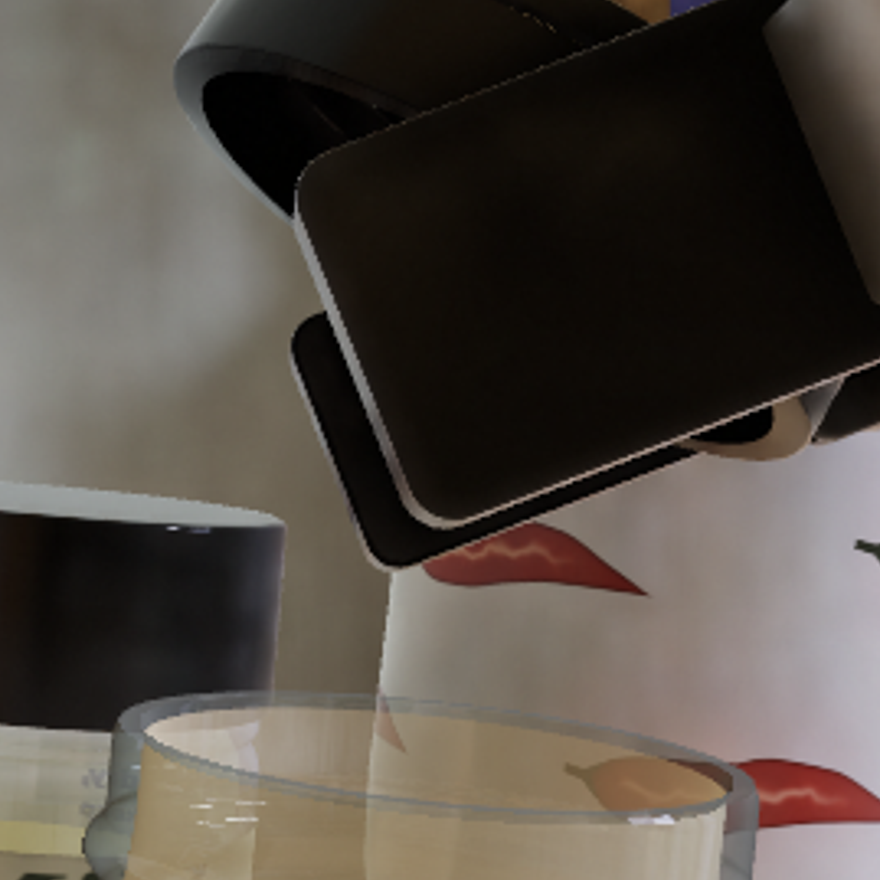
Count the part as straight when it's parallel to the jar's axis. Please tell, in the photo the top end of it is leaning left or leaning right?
right

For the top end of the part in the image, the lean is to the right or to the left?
right

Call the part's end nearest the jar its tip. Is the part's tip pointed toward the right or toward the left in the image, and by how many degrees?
Toward the left, 25°

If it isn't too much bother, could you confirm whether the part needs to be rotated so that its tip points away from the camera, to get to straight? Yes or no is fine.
Yes

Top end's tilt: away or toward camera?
away

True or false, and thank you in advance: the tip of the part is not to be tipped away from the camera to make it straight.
False
